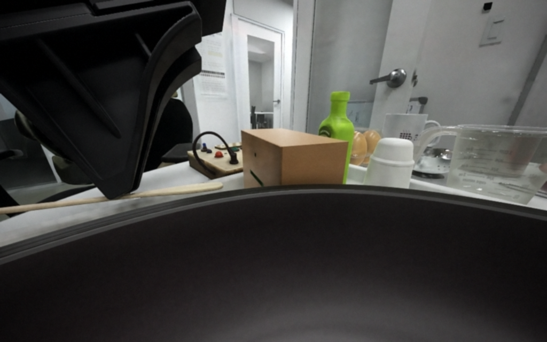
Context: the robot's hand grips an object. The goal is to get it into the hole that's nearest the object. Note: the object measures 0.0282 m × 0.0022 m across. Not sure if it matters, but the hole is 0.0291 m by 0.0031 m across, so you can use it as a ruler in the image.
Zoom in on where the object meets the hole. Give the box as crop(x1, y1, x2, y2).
crop(30, 10, 340, 320)
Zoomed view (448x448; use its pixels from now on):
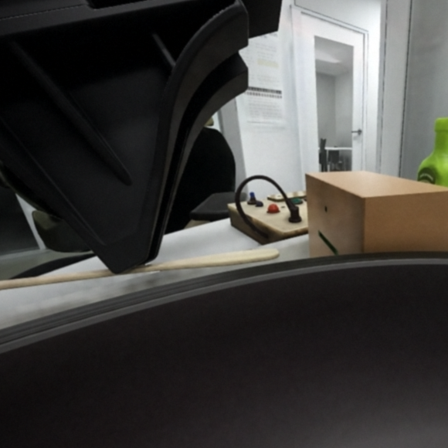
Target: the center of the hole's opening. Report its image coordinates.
[326, 242]
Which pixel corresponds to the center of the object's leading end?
[278, 252]
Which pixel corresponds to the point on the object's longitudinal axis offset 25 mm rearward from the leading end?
[225, 258]
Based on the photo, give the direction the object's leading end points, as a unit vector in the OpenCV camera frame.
[0.93, -0.09, 0.37]
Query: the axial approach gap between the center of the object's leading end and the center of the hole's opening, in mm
25.7
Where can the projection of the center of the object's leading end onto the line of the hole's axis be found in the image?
[278, 248]
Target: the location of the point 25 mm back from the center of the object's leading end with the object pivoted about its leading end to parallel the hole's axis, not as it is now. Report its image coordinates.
[225, 260]
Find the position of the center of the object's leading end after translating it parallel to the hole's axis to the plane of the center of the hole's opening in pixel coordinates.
[325, 245]
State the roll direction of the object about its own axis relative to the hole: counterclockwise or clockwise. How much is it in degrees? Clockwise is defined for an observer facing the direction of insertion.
13 degrees counterclockwise
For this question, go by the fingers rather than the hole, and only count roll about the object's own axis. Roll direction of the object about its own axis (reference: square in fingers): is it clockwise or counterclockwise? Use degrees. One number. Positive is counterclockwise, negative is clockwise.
-7
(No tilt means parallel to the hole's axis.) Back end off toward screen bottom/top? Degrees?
Toward screen top, 2°
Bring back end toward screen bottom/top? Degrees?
Toward screen bottom, 2°
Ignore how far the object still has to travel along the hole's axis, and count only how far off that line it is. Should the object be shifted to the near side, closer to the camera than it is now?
Yes
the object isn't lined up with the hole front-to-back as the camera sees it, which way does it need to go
forward, toward the camera
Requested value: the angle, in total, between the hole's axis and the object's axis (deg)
2
